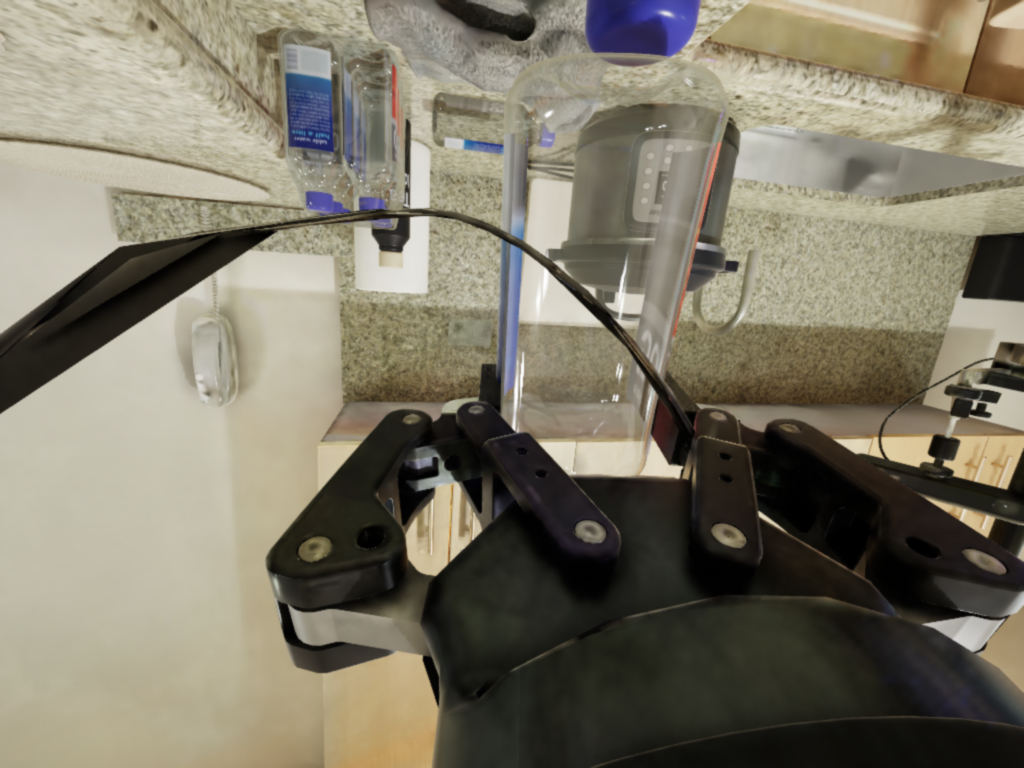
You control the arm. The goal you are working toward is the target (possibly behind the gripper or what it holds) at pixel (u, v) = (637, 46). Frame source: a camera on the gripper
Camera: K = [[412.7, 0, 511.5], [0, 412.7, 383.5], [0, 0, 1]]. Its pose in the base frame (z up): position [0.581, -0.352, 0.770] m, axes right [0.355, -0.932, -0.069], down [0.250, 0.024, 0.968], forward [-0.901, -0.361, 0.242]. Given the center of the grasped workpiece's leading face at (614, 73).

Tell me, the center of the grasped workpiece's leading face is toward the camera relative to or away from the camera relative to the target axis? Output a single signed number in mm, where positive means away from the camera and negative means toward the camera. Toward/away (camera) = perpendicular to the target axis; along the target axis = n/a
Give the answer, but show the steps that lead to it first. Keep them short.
Leading end at (614, 73), target at (637, 46)
Gap along the axis ≈ 6.4 mm
Pushed straight on, it lands at (616, 47)
Its miss has a component of 1.1 px away from the camera
Scale that way ≈ 1.94 px/mm
Offset = 1.1 / 1.94 = 0.6 mm
So: +0.6

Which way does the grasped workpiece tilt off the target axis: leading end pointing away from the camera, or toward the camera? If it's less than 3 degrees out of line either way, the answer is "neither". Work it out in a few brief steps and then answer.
If it were straight, the grasped workpiece would be seen about 67° from end-on
It's seen about 79° from end-on
Its back end leans 79 - 67 = 12° away from the camera, so its leading end points toward the camera
So: toward

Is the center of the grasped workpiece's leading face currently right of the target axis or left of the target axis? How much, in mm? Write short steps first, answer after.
Leading end at (614, 73), target at (637, 46)
Gap along the axis ≈ 6.4 mm
Pushed straight on, it lands at (616, 47)
Its miss has a component of 20.2 px left
Scale that way ≈ 3.57 px/mm
Offset = 20.2 / 3.57 = 5.7 mm
So: 5.7 mm left

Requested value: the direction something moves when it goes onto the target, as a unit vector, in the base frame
[0.00, 0.00, -1.00]

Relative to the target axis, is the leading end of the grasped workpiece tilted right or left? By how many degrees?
1 degree right

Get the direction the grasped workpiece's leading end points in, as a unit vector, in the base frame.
[0.20, 0.10, -0.98]

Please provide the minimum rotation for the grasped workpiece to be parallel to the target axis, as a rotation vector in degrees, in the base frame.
[-6, 11, 0]

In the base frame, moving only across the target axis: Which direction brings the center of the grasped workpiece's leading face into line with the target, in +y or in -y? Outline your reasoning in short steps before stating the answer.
Move right ≈ 5.7 mm, along [0.54, -0.84, 0.00]
Move away from the camera ≈ -0.6 mm, along [-0.84, -0.54, 0.00]
y: 5.7 × -0.84 + -0.6 × -0.54 = -4.5 mm
So: -y
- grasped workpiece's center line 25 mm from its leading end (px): (601, 169)
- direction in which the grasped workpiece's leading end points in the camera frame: [0.05, -0.89, -0.45]
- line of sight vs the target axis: 64 degrees
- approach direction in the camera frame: [0.07, -0.97, -0.24]
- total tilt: 13 degrees
